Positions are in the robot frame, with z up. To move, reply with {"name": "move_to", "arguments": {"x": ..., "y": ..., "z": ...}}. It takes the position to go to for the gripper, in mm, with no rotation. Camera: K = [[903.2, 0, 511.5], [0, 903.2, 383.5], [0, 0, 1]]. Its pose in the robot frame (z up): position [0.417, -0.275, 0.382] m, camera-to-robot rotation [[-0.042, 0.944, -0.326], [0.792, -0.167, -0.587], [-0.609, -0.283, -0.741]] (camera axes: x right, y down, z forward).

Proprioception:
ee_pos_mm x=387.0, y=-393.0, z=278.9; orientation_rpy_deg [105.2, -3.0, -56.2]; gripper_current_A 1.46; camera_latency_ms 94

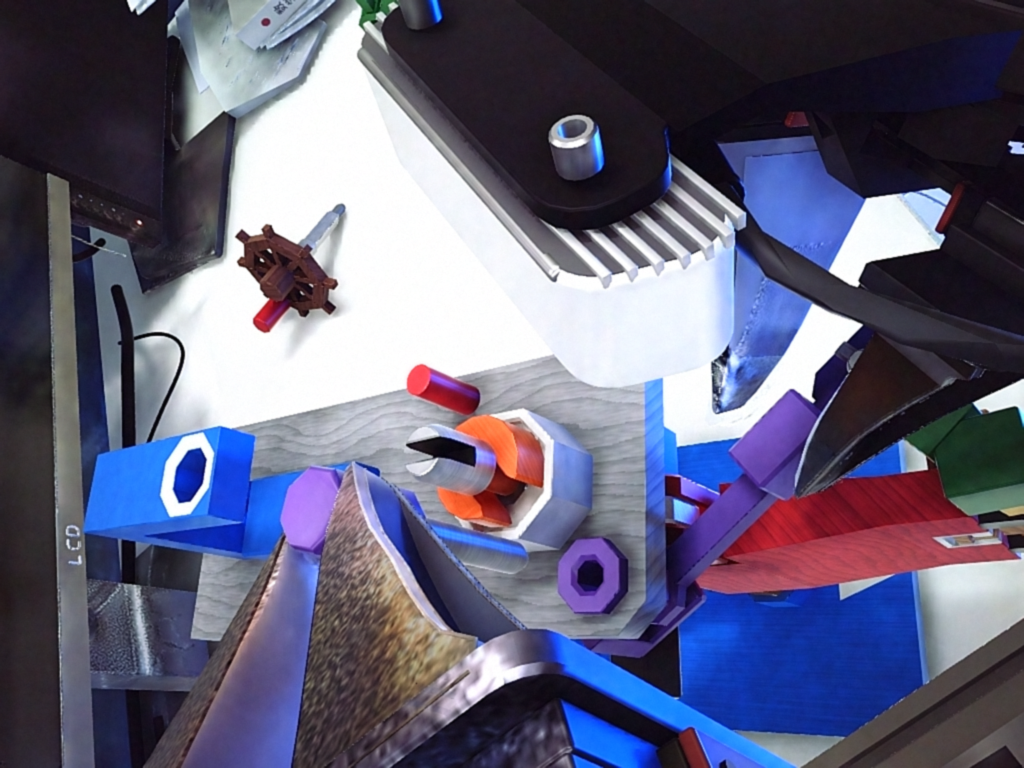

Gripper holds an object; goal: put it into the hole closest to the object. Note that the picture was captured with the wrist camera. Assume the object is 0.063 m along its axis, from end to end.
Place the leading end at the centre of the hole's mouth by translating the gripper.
{"name": "move_to", "arguments": {"x": 386.5, "y": -395.2, "z": 249.1}}

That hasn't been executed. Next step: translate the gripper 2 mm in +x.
{"name": "move_to", "arguments": {"x": 389.0, "y": -393.0, "z": 278.9}}

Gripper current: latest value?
1.46 A
